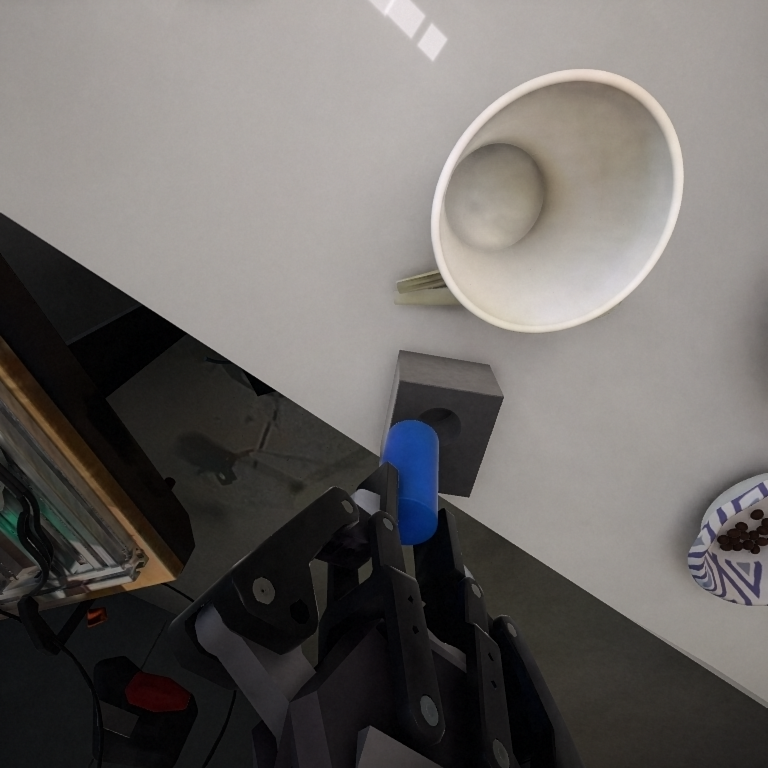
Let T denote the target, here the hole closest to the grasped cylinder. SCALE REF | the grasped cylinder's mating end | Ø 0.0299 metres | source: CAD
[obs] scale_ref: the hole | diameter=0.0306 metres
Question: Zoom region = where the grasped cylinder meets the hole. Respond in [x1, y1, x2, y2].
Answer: [260, 300, 500, 540]
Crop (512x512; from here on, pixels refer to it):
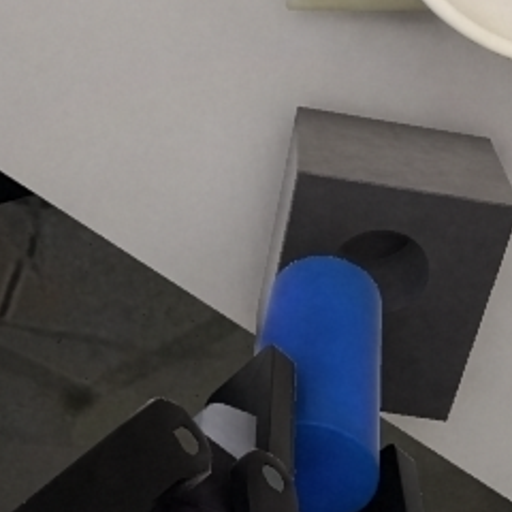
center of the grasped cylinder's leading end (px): x=324, y=301
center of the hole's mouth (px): x=379, y=272
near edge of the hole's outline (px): x=375, y=229
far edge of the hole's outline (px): x=382, y=313
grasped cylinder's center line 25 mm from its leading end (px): x=318, y=364
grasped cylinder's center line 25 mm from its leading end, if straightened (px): x=327, y=362
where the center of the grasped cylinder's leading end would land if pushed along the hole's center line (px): x=321, y=234
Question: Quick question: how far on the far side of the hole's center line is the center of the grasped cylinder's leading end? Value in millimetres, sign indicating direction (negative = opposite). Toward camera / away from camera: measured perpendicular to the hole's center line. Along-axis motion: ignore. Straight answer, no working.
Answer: -15.5
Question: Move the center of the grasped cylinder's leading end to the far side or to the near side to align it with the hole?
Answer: far side
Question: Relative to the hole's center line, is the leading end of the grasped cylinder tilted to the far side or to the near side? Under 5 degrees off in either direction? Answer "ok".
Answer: ok
